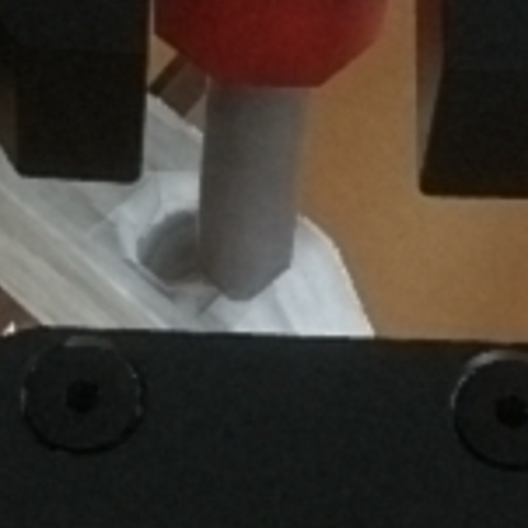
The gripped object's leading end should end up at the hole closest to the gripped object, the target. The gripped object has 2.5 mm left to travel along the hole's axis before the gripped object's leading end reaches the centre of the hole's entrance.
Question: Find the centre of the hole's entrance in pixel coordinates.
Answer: [190, 232]
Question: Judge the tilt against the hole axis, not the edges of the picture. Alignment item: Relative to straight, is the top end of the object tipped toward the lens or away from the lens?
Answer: The top end is tipped 4° away from the lens.
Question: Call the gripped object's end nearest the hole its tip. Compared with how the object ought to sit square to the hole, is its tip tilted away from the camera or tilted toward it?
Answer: Toward it
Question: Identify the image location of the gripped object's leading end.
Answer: [239, 288]
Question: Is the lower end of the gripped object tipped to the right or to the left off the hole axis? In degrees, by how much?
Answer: 1 degree right
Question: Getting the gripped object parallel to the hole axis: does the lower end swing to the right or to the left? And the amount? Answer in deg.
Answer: 1 degree left
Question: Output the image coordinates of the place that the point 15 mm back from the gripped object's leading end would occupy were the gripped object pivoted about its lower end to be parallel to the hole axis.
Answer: [254, 155]
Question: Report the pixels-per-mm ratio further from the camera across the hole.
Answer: 12.7
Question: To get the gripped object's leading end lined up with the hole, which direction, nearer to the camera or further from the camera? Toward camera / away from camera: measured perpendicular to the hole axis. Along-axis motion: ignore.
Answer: further
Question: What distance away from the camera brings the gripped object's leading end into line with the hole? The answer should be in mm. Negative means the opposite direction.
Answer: 5.4
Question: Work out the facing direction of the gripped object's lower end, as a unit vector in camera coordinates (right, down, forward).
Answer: [-0.03, 0.70, 0.71]
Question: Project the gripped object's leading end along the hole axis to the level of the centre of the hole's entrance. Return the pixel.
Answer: [237, 308]
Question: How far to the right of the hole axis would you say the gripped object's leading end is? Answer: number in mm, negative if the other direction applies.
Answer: 3.6
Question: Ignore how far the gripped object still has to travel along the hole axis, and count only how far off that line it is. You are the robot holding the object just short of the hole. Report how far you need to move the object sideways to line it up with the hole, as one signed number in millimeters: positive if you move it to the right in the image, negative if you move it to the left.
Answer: -3.6 mm
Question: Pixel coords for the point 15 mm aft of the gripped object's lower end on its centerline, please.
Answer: [253, 140]
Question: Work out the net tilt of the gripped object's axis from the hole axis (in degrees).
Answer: 4
